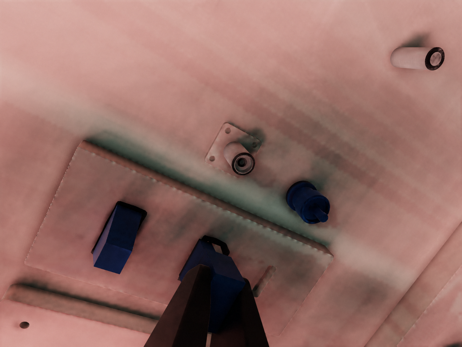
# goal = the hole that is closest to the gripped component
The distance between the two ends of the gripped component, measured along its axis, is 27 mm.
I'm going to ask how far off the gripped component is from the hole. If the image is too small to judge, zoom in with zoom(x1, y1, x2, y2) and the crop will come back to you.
zoom(130, 190, 260, 320)
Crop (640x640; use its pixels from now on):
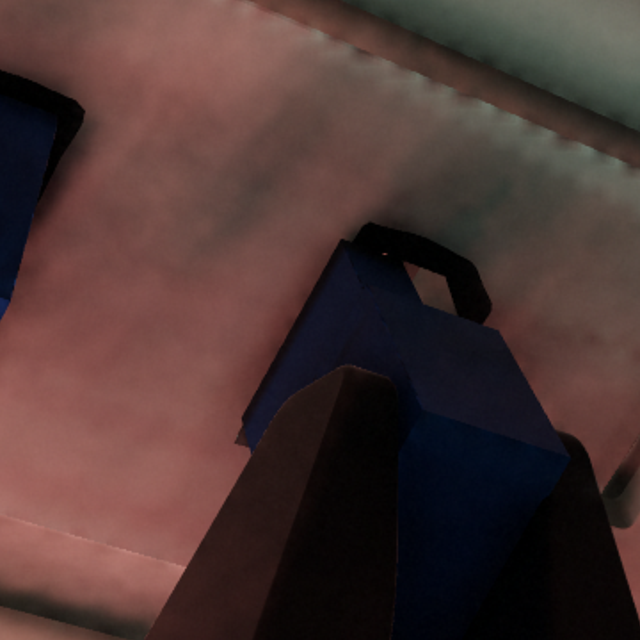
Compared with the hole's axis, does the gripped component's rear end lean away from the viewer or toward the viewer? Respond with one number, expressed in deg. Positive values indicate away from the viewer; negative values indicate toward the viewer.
-2
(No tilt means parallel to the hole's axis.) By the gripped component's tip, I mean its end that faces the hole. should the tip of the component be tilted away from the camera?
no
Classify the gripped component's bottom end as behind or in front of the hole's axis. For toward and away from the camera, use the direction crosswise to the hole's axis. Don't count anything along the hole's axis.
in front
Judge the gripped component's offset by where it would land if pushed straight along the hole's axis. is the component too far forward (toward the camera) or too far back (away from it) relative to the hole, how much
too far forward, 3 mm
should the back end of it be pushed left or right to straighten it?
left
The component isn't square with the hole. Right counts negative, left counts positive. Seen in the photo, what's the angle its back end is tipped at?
-5°
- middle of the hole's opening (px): (376, 358)
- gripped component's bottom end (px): (337, 345)
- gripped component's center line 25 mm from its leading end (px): (415, 544)
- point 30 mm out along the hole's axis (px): (445, 628)
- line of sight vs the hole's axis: 37°
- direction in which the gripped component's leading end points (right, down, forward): [-0.30, -0.30, 0.90]
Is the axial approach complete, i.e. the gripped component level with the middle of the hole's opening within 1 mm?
yes
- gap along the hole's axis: 1 mm
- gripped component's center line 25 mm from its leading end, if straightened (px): (386, 562)
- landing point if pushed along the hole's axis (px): (336, 338)
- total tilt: 5°
